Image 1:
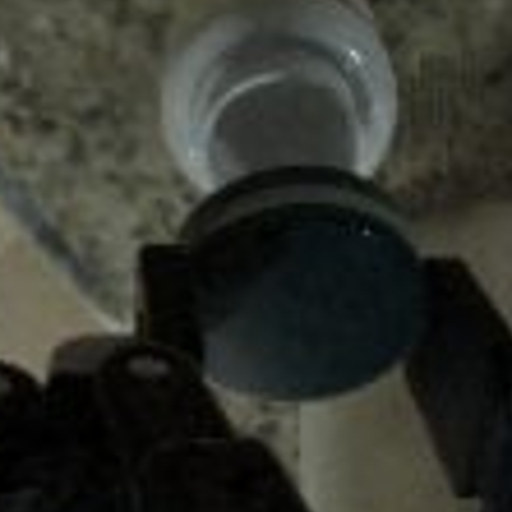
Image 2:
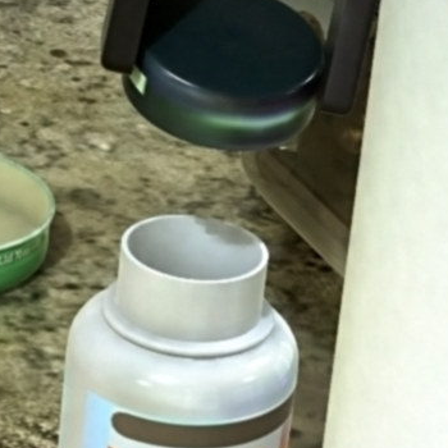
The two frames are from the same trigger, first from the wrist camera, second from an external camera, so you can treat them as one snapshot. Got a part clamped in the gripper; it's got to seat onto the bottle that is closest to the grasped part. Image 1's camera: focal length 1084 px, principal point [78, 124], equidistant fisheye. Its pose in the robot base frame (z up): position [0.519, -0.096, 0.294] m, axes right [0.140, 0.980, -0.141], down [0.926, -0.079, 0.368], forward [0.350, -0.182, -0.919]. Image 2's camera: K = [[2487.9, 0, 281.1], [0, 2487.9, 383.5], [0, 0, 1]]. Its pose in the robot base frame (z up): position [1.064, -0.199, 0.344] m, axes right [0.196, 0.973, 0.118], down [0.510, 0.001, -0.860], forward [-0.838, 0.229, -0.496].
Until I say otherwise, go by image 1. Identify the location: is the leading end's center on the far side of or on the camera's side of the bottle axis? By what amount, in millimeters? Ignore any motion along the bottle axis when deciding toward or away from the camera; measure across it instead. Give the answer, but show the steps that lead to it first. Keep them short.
Image 1: leading end at [293, 263], bottle at [283, 152]
Image 2: leading end at [218, 90], bottle at [195, 248]
Let g be the gap along the axis, d the offset away from image 1's camera, and s the offset to the right in image 1
s ≈ 0.4 mm
In image 1 it looks 17.9 mm out along the axis: 0.39 g + 0.92 d = 17.9
In image 2 it looks 32.6 mm out along the axis: 0.89 g - 0.44 d + 0.1 s = 32.6
Solving: g = 38.2 mm, d = 3.3 mm
So: 3.3 mm to the far side

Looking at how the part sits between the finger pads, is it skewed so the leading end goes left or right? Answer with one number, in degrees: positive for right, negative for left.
2

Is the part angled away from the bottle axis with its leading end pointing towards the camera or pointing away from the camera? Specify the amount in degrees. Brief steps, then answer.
Leading end at [293, 263]
10 mm back along its center line: [298, 307]
If it were straight, that would be at [296, 295]
The difference has a component of 13.2 px away from the camera
At about 5.61 px/mm, that's 13.2 / 5.61 = 2.4 mm
Its rear end leans asin(2.4 / 10) = 14° that way, so its leading end points towards the camera
So: 14° towards

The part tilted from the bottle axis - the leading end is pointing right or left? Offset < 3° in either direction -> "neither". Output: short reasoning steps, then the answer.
Leading end at [293, 263]
10 mm back along its center line: [298, 307]
If it were straight, that would be at [296, 295]
The difference has a component of 1.6 px right
At about 6.54 px/mm, that's 1.6 / 6.54 = 0.2 mm
Its rear end leans asin(0.2 / 10) = 1° that way, so its leading end points left
So: neither
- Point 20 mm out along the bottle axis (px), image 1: [286, 197]
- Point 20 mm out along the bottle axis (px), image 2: [204, 163]
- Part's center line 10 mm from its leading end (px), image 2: [226, 51]
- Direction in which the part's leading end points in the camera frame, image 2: [-0.19, 0.72, 0.67]
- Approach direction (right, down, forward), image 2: [-0.12, 0.86, 0.50]
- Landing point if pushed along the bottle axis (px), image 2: [199, 255]
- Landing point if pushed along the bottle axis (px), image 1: [286, 167]

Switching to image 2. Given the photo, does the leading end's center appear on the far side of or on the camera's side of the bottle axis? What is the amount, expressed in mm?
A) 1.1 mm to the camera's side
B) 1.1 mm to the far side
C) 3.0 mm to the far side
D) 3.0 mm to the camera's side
D

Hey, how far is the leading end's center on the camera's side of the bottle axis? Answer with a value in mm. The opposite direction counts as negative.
3.0

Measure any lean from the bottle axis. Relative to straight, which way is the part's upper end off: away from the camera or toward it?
Its upper end is off toward the camera.

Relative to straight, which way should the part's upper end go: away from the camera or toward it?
Its upper end should go away from the camera.
